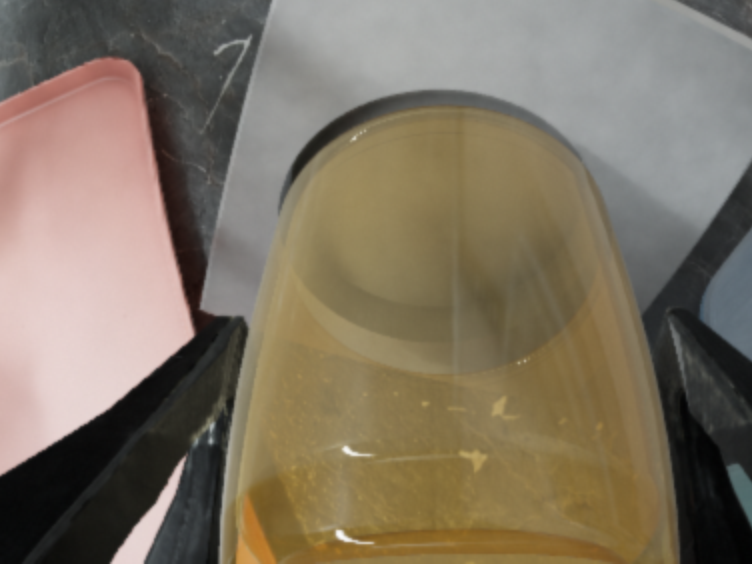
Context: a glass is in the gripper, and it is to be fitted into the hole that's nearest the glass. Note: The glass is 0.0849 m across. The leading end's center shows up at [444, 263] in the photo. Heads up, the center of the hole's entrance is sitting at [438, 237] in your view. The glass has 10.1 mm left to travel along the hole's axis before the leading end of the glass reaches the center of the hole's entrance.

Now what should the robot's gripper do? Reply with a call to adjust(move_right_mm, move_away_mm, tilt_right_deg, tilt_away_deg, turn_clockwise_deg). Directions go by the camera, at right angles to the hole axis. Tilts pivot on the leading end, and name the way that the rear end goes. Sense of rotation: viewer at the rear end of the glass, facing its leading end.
adjust(-1.4, -0.2, 0, 7, 0)
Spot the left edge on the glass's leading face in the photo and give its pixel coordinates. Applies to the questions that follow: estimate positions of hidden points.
[278, 261]
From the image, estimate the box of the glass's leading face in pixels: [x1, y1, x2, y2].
[277, 103, 609, 379]
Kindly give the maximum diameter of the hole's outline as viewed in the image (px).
320
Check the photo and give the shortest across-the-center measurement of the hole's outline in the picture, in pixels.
252
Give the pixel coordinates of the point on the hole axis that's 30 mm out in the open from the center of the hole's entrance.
[439, 319]
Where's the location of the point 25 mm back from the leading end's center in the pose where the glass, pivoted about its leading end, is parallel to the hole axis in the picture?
[445, 337]
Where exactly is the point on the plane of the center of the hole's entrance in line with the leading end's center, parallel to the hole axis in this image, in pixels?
[443, 238]
